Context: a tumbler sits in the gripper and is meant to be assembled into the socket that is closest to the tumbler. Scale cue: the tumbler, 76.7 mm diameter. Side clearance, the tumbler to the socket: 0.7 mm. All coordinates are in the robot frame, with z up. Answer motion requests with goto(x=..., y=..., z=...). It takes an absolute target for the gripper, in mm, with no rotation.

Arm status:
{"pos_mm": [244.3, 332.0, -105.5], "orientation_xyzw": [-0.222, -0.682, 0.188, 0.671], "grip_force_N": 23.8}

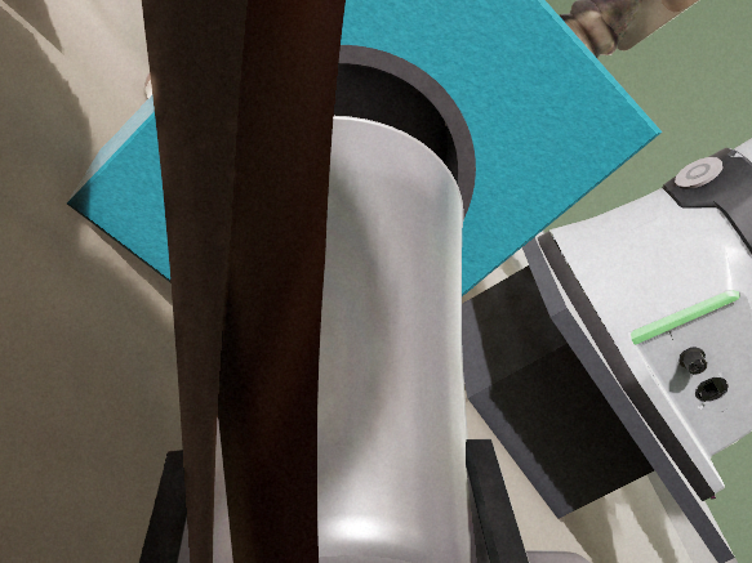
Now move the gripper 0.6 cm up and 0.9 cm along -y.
goto(x=244.3, y=323.0, z=-99.5)

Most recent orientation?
[-0.222, -0.682, 0.188, 0.671]
